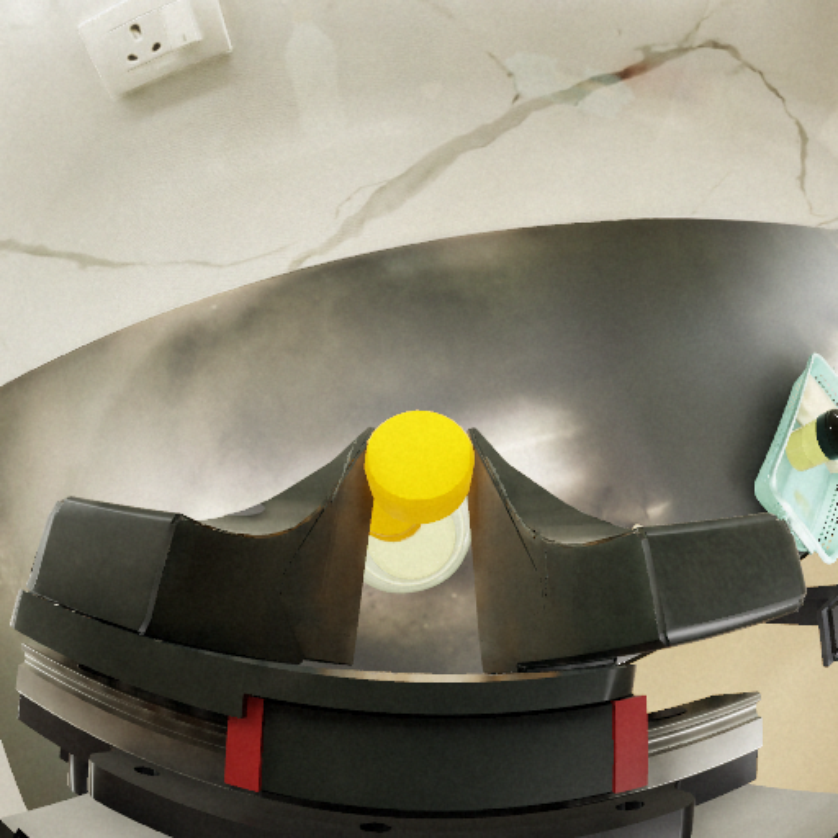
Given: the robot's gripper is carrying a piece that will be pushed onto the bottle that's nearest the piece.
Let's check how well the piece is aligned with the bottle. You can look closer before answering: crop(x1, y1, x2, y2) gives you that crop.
crop(320, 320, 570, 570)
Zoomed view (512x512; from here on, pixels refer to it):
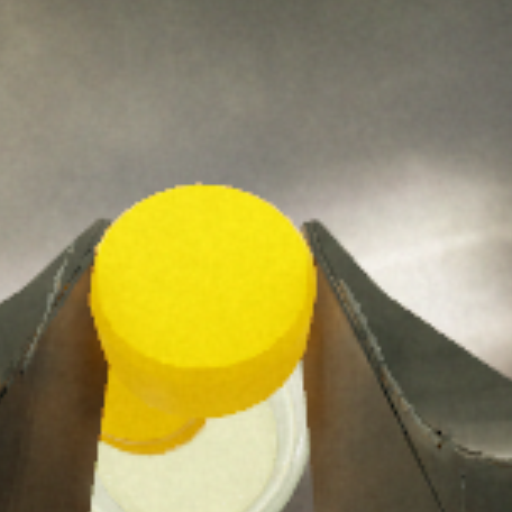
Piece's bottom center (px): (203, 321)
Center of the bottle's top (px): (139, 371)
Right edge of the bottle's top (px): (210, 371)
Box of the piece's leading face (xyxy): [100, 234, 307, 419]
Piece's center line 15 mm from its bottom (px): (201, 274)
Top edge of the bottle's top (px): (140, 303)
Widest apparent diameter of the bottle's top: 140 px
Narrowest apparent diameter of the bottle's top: 136 px
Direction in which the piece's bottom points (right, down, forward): [0.02, 0.57, 0.82]
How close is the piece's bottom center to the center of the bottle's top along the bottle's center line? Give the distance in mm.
Unclear from nearly end-on: roughly 26 to 44 mm. A side view would settle it.
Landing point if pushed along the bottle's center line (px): (206, 355)
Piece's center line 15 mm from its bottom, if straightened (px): (202, 299)
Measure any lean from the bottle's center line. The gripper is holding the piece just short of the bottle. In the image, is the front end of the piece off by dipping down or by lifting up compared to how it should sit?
down
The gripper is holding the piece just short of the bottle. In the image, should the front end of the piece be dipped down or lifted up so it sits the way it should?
up
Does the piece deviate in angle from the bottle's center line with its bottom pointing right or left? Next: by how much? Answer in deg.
0 degrees
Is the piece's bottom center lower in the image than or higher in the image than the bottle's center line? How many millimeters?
Higher, 3.2 mm
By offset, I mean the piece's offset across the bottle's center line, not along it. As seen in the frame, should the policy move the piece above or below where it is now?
Below
